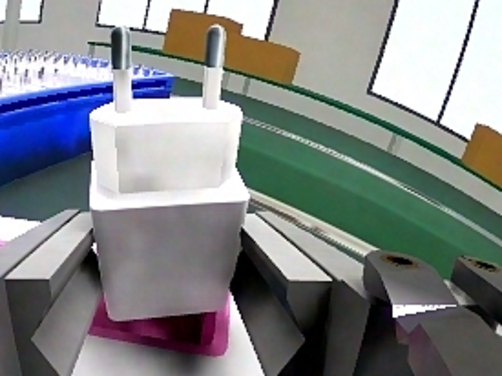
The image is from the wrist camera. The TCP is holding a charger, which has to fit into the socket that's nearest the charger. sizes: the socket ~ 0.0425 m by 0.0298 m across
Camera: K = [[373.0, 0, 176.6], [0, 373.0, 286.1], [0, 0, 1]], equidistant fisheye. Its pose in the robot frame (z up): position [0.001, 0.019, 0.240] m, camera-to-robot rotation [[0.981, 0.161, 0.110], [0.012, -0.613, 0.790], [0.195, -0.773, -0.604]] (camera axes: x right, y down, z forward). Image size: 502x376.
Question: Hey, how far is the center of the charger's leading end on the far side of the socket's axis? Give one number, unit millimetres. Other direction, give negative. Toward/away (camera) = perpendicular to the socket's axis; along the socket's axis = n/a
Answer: 0.5

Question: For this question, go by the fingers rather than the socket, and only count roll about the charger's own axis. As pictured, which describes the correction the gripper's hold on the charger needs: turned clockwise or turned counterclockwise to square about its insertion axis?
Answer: It needs to be turned clockwise.

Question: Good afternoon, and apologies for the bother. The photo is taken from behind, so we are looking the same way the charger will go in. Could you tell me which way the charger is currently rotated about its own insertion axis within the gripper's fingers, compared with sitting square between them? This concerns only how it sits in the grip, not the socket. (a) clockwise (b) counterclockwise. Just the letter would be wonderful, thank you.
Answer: b

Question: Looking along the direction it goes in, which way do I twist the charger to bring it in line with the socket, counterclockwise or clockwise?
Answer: Twist it 15.7° clockwise.

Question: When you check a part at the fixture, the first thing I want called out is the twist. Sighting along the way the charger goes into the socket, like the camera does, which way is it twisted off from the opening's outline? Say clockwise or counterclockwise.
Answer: counterclockwise

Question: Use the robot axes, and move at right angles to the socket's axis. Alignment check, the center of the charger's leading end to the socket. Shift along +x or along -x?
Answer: -x

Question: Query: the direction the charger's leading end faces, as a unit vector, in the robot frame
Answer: [0.16, 0.20, -0.97]

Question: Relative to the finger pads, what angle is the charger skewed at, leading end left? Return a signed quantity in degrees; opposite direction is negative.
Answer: 0.2

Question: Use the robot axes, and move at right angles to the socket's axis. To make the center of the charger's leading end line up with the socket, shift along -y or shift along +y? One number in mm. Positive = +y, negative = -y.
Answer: -0.4

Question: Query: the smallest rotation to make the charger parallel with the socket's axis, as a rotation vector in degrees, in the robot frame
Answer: [8, 5, 2]

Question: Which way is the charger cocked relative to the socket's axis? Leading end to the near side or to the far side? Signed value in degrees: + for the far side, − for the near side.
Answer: -7.7

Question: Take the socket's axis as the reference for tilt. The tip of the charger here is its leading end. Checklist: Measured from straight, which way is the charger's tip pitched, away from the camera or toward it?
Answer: The tip is pitched 7.7° toward the camera.

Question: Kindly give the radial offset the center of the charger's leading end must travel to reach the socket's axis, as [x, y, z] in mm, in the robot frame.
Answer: [-2.6, -0.4, -0.3]

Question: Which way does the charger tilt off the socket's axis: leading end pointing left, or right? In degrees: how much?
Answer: 5.2° right

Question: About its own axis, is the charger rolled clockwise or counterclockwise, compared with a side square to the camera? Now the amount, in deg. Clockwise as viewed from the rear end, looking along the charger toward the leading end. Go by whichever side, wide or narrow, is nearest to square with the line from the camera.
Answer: 7.8° counterclockwise

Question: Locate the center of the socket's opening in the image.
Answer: [155, 297]

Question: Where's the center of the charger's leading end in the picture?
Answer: [164, 286]

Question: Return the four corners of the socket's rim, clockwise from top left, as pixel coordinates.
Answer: [105, 252], [219, 272], [213, 347], [83, 324]

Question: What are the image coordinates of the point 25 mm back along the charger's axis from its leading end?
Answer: [165, 228]

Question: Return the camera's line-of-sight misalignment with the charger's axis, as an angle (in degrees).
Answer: 40.7

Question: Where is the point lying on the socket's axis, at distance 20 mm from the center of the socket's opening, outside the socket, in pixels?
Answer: [159, 262]

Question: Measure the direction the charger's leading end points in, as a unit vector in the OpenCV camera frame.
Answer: [-0.03, 0.65, 0.76]

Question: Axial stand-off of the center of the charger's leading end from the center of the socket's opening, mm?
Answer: 6.2 mm

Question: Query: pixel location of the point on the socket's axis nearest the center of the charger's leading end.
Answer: [156, 287]

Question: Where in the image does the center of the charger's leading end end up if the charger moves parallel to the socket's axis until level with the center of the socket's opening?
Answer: [163, 296]
